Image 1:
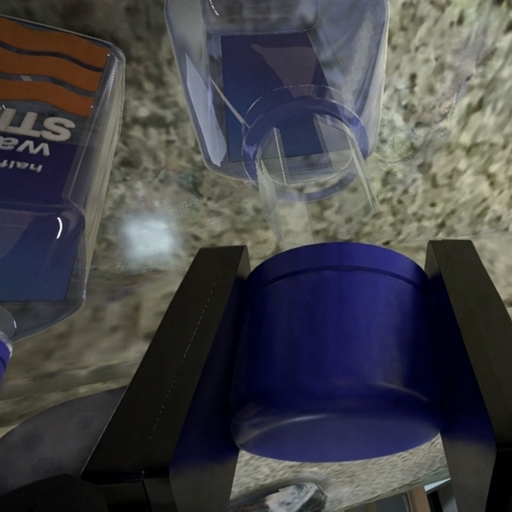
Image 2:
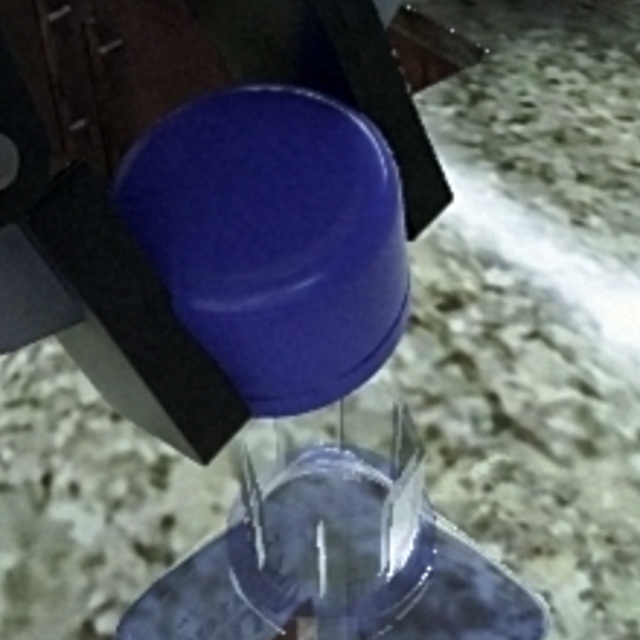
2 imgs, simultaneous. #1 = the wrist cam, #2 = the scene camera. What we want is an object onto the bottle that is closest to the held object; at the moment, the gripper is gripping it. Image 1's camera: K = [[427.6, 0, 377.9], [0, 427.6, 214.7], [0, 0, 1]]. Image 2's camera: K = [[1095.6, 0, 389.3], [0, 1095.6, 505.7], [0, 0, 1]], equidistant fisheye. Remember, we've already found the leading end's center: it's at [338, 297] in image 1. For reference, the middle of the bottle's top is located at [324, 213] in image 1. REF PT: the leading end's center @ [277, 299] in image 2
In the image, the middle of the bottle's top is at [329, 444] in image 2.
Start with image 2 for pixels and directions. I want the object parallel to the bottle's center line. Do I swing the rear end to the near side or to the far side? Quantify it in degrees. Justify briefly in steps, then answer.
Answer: Leading end at [277, 299]
20 mm back along its center line: [248, 194]
If it were straight, that would be at [268, 166]
The difference has a component of 23.1 px to the near side
At about 6.04 px/mm, that's 23.1 / 6.04 = 3.8 mm
Its rear end leans asin(3.8 / 20) = 11° that way, so its leading end points to the far side
=> Far side, 11°
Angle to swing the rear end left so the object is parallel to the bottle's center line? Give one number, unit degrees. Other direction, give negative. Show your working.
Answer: Leading end at [277, 299]
20 mm back along its center line: [248, 194]
If it were straight, that would be at [268, 166]
The difference has a component of 20.4 px left
At about 9.67 px/mm, that's 20.4 / 9.67 = 2.1 mm
Its rear end leans asin(2.1 / 20) = 6° that way, so its leading end points right
=> -6
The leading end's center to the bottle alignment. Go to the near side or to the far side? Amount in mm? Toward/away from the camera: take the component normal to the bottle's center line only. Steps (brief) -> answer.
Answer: Image 2: leading end at [277, 299], bottle at [329, 444]
Image 1: leading end at [338, 297], bottle at [324, 213]
Let g be the gap along the axis, d the offset away from image 2's camera, and s the offset to the right in image 2
s ≈ -5.8 mm
In image 2 it looks 17.3 mm out along the axis: 0.6 g + 0.8 d + 0.03 s = 17.3
In image 1 it looks 14.6 mm out along the axis: 0.72 g - 0.4 d + 0.56 s = 14.6
Solving: g = 26.1 mm, d = 2.3 mm
=> Near side, 2.3 mm
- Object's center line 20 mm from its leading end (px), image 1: [339, 423]
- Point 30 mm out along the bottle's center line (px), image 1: [357, 331]
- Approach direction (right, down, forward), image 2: [-0.03, 0.55, 0.83]
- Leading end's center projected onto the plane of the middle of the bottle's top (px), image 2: [286, 433]
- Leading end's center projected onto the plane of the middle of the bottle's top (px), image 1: [312, 195]
